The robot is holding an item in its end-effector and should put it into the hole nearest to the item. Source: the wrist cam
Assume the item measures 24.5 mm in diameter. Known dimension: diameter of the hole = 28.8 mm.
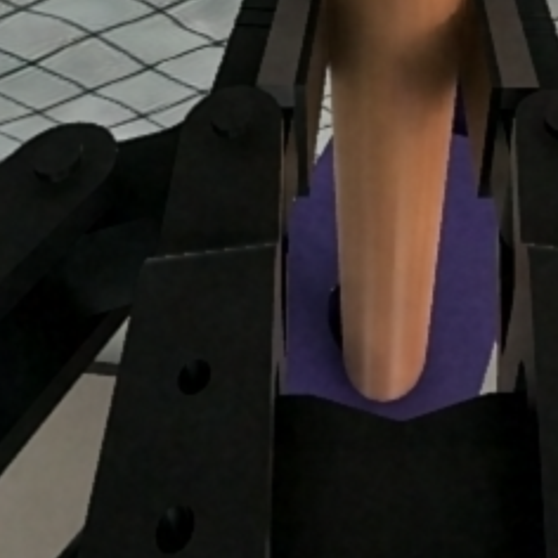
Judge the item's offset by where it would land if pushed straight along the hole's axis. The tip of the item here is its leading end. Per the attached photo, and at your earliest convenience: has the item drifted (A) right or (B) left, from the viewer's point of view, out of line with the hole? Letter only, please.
A

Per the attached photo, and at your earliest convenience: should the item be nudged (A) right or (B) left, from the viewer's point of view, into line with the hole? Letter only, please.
B

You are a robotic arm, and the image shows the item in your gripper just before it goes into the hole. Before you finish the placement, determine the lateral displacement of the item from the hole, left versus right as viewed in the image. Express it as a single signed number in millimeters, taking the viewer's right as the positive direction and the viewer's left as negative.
+3.4 mm

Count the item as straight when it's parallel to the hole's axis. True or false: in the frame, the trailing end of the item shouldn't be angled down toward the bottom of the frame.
False

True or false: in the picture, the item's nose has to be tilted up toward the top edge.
True

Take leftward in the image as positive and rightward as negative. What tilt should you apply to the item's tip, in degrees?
9°

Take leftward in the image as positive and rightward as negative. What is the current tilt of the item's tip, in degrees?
-9°

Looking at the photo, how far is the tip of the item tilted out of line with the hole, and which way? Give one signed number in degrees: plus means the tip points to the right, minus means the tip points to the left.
9°

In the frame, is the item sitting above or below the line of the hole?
Below

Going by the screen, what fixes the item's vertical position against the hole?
Bring it higher
